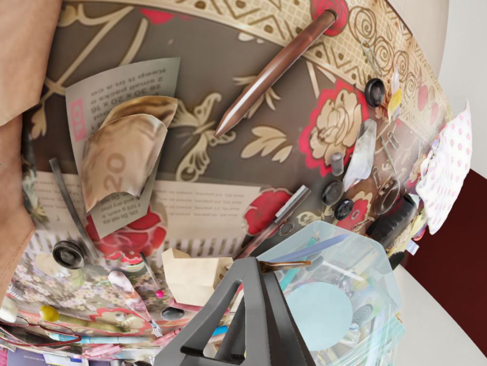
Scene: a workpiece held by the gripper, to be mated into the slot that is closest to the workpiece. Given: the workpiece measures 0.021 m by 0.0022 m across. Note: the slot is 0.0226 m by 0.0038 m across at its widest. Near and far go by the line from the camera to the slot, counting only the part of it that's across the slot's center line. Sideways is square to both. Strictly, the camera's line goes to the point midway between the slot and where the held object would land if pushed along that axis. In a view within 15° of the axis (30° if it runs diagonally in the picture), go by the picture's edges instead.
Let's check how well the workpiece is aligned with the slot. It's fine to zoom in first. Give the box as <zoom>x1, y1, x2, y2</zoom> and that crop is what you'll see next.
<zoom>190, 190, 330, 330</zoom>
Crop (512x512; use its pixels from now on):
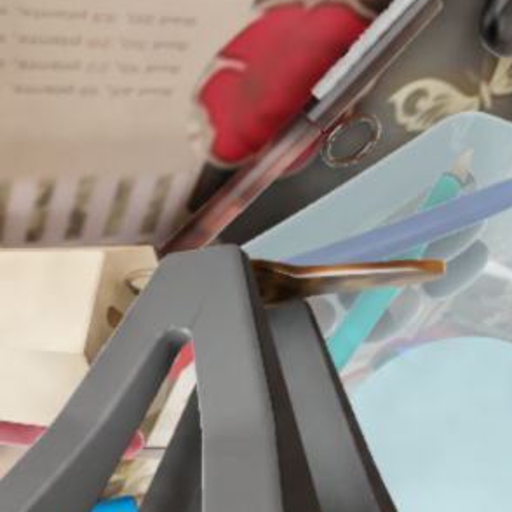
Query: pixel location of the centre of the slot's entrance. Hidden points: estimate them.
(135, 335)
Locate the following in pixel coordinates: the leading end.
(128, 288)
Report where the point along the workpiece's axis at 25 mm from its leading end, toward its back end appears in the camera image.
(262, 284)
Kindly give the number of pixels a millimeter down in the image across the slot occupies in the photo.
5.4
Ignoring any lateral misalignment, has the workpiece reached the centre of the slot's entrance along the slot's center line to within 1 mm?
Yes
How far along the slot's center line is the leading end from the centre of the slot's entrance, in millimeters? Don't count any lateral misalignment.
0 mm
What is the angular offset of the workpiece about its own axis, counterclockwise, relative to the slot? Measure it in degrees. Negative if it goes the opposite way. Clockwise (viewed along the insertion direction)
2
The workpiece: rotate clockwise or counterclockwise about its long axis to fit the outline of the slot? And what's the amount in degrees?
2° clockwise
